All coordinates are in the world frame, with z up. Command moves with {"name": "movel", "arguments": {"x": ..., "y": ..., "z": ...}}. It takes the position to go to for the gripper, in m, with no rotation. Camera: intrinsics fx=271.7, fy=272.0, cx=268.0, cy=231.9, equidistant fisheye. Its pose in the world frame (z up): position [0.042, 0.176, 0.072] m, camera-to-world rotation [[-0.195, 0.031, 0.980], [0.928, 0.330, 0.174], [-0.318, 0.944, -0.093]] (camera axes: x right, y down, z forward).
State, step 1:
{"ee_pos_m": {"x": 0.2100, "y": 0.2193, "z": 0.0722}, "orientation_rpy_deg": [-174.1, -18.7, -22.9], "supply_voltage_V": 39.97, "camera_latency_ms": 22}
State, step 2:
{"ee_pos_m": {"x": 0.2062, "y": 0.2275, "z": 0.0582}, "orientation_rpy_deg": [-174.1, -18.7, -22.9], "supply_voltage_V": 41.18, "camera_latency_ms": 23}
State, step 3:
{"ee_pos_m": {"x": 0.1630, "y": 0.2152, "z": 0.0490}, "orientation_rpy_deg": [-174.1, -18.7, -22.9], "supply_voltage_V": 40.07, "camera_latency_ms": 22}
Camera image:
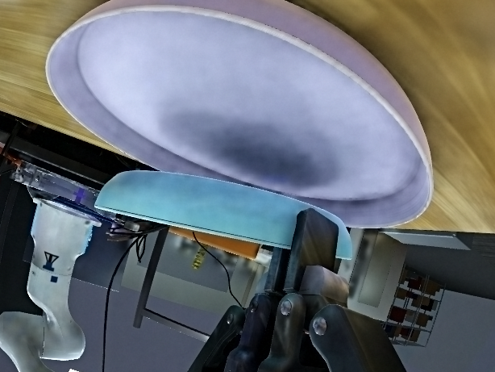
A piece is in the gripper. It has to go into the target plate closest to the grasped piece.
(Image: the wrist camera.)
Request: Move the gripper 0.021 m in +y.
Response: {"name": "movel", "arguments": {"x": 0.1630, "y": 0.2362, "z": 0.0490}}
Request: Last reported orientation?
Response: [-174.1, -18.7, -22.9]
